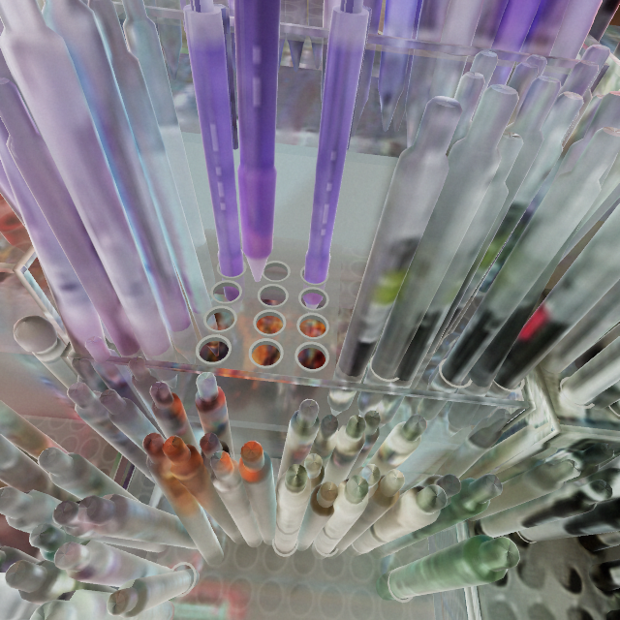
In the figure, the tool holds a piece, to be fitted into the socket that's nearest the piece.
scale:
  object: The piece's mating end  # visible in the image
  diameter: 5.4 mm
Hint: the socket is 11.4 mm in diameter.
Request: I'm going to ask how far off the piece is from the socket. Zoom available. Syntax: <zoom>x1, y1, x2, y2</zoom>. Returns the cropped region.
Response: <zoom>160, 180, 330, 350</zoom>
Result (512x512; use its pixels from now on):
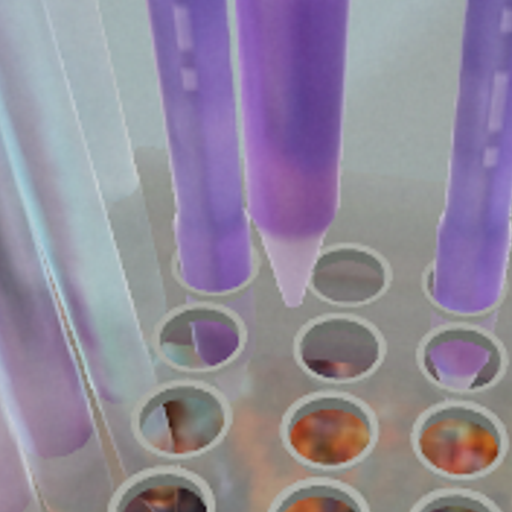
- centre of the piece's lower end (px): (293, 308)
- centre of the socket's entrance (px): (329, 429)
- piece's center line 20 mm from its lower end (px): (292, 175)
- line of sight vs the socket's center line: 36°
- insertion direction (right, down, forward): [-0.08, 0.62, 0.78]
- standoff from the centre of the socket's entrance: 23.6 mm

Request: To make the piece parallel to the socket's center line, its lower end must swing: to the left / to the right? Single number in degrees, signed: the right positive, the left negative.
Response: 1

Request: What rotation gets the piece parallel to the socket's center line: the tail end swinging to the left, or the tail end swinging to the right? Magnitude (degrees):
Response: 1° left

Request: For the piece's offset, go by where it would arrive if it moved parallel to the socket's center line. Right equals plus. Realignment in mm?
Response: 4.5 mm

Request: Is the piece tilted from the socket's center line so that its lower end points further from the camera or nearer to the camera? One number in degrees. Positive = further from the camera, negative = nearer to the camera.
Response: -4

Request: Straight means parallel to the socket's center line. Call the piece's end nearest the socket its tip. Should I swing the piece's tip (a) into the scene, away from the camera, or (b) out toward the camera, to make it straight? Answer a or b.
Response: a

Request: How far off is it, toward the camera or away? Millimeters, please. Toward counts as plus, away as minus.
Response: -1.3 mm

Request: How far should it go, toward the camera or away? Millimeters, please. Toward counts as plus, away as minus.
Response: +1.3 mm
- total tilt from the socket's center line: 5°
